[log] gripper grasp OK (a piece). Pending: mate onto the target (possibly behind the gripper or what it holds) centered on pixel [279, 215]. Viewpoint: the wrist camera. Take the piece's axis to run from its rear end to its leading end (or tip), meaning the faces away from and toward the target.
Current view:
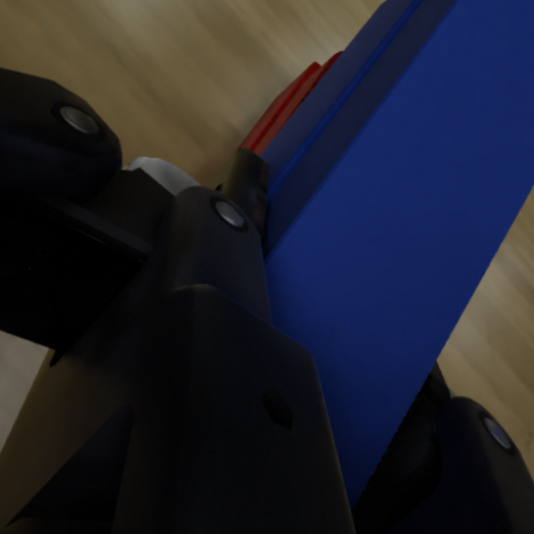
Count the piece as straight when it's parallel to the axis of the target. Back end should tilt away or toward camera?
away

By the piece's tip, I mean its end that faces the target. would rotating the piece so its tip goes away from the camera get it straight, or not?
no

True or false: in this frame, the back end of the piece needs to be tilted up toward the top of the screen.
True
